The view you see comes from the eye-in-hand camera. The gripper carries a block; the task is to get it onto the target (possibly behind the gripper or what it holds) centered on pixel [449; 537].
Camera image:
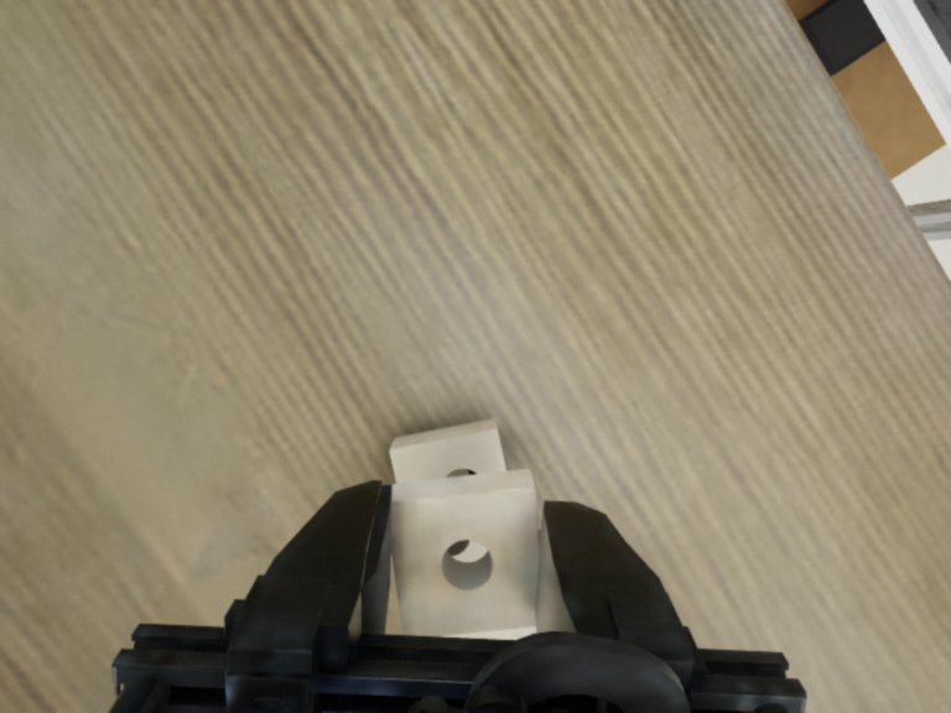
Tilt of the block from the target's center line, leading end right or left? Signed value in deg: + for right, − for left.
0
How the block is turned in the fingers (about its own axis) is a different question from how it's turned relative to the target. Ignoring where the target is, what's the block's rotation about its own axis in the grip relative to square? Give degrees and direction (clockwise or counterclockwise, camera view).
9° counterclockwise
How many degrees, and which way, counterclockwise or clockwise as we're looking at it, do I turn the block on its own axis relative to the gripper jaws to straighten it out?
9 degrees clockwise
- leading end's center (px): x=468, y=539
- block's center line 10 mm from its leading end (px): x=467, y=556
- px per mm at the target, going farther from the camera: 4.3
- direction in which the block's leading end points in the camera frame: [-0.01, -0.10, 0.99]
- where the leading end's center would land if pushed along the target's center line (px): x=468, y=537
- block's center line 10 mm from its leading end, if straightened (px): x=467, y=556
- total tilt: 0 degrees
